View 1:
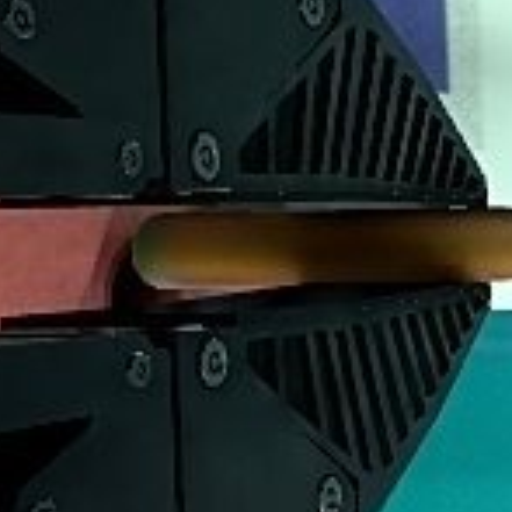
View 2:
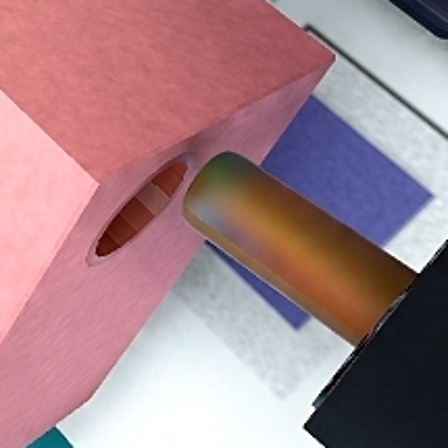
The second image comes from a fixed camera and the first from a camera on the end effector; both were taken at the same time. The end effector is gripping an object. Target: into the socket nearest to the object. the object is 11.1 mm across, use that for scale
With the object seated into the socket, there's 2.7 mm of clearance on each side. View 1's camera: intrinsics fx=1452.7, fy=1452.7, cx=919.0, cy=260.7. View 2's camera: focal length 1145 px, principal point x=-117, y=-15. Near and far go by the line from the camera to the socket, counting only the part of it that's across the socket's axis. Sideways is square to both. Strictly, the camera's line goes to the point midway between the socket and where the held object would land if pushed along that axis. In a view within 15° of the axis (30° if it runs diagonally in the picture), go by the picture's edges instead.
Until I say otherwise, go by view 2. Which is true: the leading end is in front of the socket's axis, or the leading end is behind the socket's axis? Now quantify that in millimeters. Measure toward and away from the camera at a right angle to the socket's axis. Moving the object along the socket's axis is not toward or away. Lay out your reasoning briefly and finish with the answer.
View 2: leading end at x=202, y=181, socket at x=141, y=209
View 1: leading end at x=153, y=250, socket at x=144, y=297
Let g be the gap along the axis, d the offset away from view 2's camera, and s the offset downward in view 2
s ≈ -7.9 mm
In view 2 it looks 3.0 mm out along the axis: 0.98 g + 0.22 d + 0.01 s = 3.0
In view 1 it looks -7.0 mm across the axis (down is positive): -0.52 d + 0.86 s = -7.0
Solving: g = 3.1 mm, d = 0.4 mm
Answer: behind, 0.4 mm
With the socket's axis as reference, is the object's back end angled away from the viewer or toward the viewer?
toward
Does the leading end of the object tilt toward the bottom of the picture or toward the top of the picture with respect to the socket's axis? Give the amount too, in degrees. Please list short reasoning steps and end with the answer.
Leading end at x=202, y=181
20 mm back along its center line: x=343, y=281
If it were straight, that would be at x=332, y=298
The difference has a component of 20.1 px toward the top of the picture
At about 8.51 px/mm, that's 20.1 / 8.51 = 2.4 mm
Its back end leans asin(2.4 / 20) = 7° that way, so its leading end points toward the bottom of the picture
Answer: down, 7 degrees
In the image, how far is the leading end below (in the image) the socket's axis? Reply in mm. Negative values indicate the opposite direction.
-7.9
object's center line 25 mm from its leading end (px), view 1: x=305, y=248
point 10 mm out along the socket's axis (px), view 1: x=209, y=300
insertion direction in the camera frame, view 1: [-1.00, -0.05, 0.06]
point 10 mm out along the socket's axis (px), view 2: x=201, y=266
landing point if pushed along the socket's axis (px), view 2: x=184, y=165
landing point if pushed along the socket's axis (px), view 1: x=133, y=250
